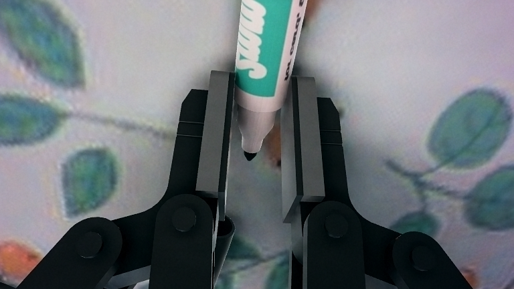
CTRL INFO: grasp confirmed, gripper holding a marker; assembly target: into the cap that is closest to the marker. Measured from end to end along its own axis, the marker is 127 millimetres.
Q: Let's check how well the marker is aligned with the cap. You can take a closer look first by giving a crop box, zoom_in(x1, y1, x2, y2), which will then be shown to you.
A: zoom_in(130, 89, 330, 289)
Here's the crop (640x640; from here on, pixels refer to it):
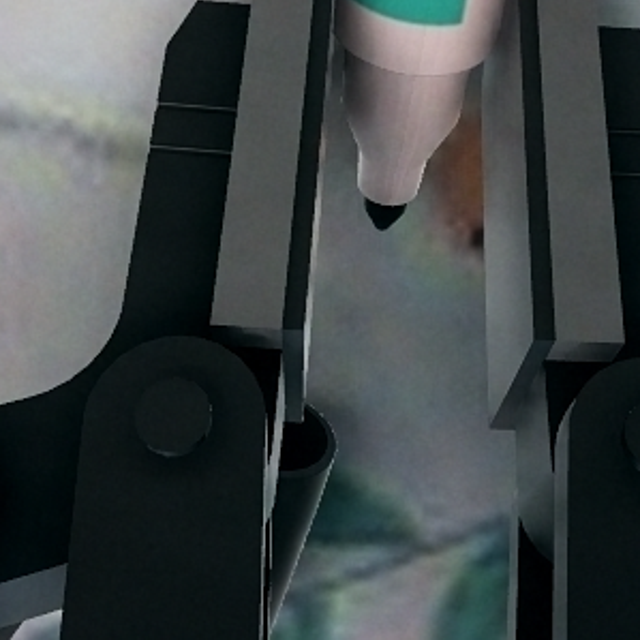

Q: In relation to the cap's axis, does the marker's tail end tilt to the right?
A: No

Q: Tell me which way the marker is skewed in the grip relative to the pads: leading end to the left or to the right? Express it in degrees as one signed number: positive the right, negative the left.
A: -2

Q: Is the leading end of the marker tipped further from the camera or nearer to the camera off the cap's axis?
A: Further

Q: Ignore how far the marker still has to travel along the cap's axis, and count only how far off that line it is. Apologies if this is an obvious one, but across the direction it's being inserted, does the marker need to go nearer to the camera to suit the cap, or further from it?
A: nearer

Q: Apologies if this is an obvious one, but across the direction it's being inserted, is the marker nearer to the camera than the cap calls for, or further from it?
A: further
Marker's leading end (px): [381, 225]
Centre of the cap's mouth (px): [275, 432]
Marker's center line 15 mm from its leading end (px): [398, 119]
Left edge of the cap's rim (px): [222, 416]
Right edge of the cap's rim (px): [327, 448]
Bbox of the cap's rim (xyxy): [221, 396, 327, 470]
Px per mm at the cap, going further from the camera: 5.5
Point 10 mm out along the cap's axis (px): [295, 366]

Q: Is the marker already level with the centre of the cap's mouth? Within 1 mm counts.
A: No
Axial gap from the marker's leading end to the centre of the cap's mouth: 29.3 mm
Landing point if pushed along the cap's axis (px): [316, 428]
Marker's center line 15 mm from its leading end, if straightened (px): [420, 104]
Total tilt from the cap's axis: 17 degrees
